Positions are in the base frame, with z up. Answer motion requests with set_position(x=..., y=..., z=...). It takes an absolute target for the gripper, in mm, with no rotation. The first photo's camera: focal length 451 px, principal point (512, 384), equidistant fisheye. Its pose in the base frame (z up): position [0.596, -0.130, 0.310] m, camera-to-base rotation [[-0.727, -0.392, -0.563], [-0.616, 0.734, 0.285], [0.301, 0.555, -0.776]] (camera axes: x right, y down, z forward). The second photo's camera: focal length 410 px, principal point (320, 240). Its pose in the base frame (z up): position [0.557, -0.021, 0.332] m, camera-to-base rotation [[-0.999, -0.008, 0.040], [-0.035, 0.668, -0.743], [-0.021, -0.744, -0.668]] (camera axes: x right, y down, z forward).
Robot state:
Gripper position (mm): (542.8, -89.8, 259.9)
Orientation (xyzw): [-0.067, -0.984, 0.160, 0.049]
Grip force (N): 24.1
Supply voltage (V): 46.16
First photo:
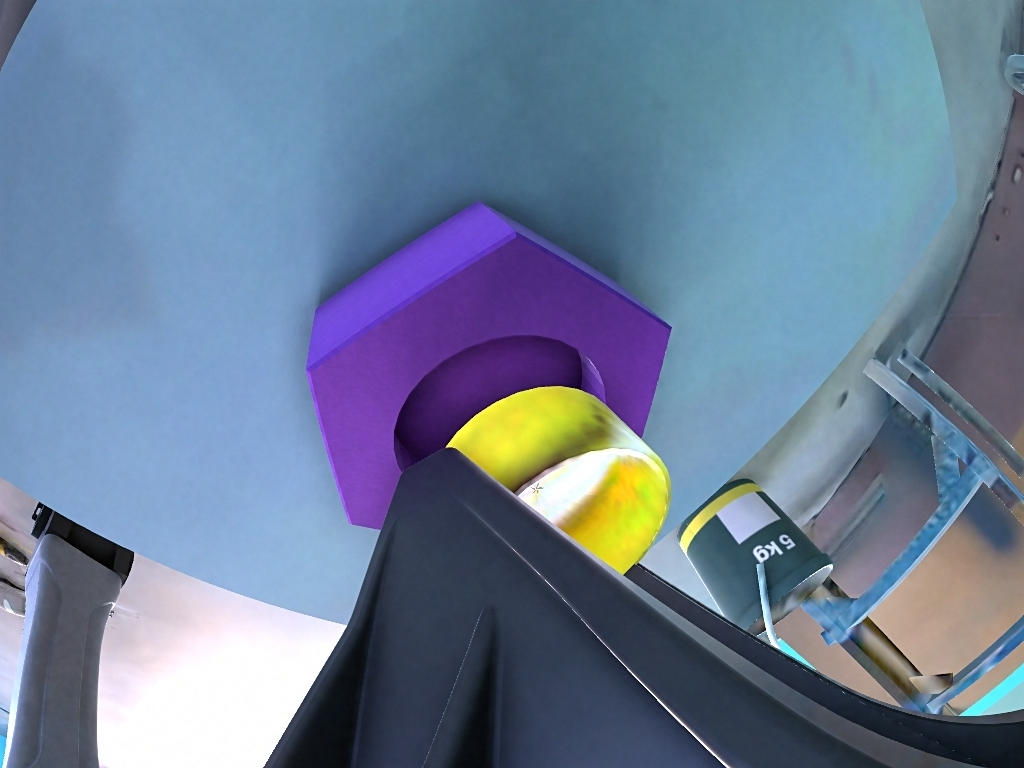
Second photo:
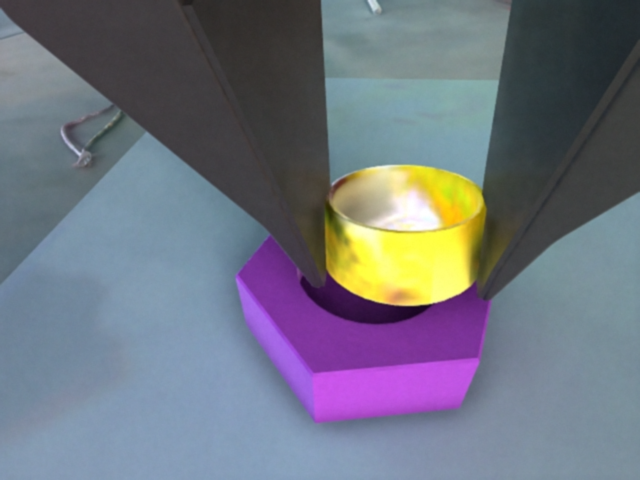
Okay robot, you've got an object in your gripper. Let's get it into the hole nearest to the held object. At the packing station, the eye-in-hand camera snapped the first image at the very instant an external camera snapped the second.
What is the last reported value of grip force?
24.1 N
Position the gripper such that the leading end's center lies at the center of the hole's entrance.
set_position(x=549.7, y=-93.4, z=254.1)
